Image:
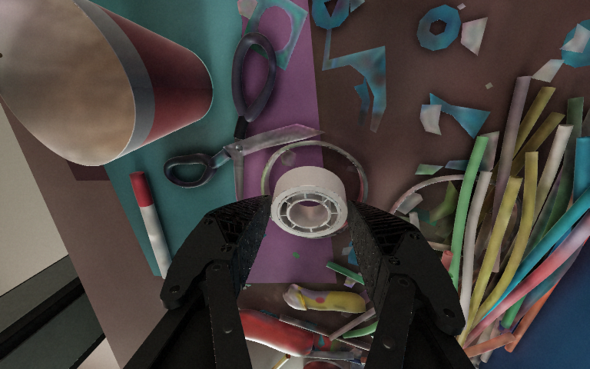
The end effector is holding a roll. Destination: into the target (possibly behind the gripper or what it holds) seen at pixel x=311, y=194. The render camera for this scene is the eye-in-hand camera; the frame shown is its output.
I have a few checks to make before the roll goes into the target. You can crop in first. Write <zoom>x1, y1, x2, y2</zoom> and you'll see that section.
<zoom>210, 120, 400, 310</zoom>
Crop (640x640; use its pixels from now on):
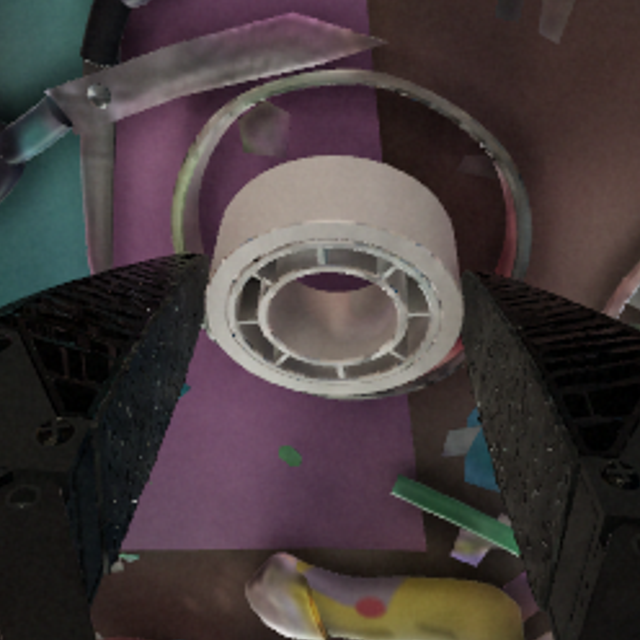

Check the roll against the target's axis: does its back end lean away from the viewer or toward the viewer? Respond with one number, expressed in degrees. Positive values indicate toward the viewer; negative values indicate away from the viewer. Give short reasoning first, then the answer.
If it were straight, the roll would be seen about 26° from end-on
It's seen about 43° from end-on
Its back end leans 43 - 26 = 17° away from the viewer, so its leading end points toward the viewer
Final answer: -17

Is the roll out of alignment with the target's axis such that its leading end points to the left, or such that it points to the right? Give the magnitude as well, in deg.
left, 8°

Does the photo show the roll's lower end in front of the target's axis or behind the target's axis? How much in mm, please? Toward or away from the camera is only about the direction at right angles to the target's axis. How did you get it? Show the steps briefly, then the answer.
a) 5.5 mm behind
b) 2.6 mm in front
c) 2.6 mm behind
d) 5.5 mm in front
Leading end at [335, 249], target at [343, 249]
Gap along the axis ≈ 12.3 mm
Pushed straight in, it lands at [340, 227]
Its miss has a component of 20.9 px toward the viewer
Scale that way ≈ 3.82 px/mm
Offset = 20.9 / 3.82 = 5.5 mm
Final answer: d
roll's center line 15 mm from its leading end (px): [333, 299]
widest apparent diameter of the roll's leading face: 236 px
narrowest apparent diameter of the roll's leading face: 172 px
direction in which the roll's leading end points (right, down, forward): [0.08, -0.65, 0.75]
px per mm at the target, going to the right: 4.2
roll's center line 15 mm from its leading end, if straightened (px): [327, 281]
